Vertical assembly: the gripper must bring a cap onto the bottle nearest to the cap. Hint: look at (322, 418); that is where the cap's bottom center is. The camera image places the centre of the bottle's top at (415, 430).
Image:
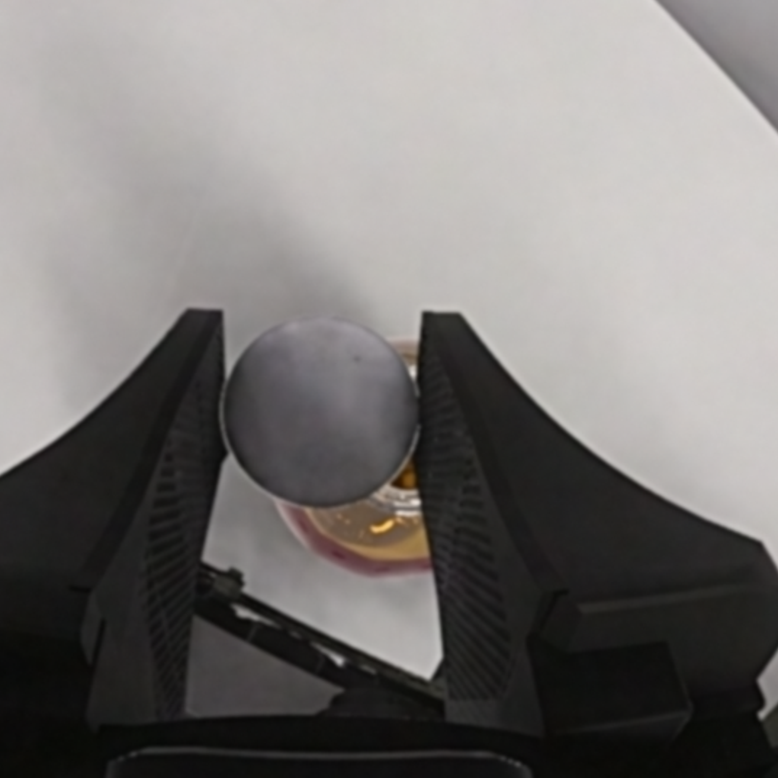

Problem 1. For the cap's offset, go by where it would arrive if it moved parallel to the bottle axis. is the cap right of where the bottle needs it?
no
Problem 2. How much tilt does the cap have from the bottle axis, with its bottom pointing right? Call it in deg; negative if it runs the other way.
0.4
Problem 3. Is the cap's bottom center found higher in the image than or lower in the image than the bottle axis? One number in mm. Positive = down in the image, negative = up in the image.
0
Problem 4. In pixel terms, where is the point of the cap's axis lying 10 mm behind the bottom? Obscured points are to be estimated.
(320, 411)
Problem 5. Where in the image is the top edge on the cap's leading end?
(324, 330)
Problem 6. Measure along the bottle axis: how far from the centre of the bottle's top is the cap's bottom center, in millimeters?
Can't tell exactly from nearly end-on: roughly 2 to 18 mm. A side view would settle it.
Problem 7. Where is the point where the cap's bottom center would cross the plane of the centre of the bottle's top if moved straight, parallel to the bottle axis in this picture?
(323, 427)
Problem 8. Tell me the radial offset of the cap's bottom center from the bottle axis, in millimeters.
17
